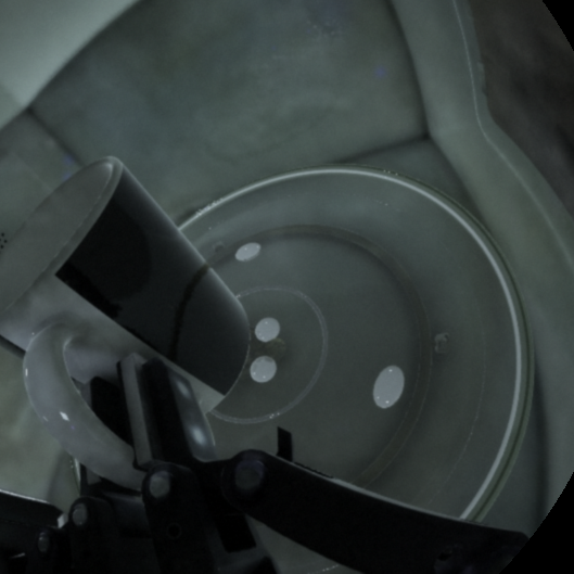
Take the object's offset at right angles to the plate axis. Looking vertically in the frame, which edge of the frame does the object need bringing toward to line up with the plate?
The top edge

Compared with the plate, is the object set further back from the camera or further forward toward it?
Further back
